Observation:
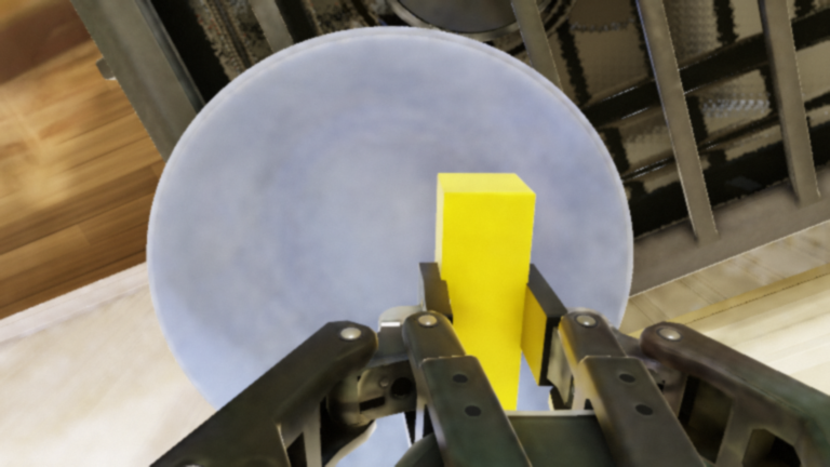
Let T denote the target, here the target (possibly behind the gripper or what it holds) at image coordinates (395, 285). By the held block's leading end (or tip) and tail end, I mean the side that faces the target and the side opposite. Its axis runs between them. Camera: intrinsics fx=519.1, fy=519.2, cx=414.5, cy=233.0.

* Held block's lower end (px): [470, 285]
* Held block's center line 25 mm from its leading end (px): [481, 319]
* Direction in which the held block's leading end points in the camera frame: [-0.03, -0.32, 0.95]
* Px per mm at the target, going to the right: 2.8

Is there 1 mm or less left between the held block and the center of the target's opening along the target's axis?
Yes
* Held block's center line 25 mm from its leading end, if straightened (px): [482, 318]
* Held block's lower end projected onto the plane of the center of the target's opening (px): [470, 284]

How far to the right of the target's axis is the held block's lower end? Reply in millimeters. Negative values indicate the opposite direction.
+26.2

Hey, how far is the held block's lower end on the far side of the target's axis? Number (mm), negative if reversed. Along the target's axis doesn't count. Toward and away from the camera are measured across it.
+5.3

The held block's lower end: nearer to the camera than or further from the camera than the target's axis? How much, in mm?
Further, 5.3 mm

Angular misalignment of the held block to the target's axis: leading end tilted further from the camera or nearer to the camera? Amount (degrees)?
0 degrees

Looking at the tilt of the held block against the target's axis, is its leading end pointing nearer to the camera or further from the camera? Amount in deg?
0 degrees

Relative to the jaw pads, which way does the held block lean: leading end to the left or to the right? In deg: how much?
Right, 2 degrees
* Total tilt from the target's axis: 1 degree
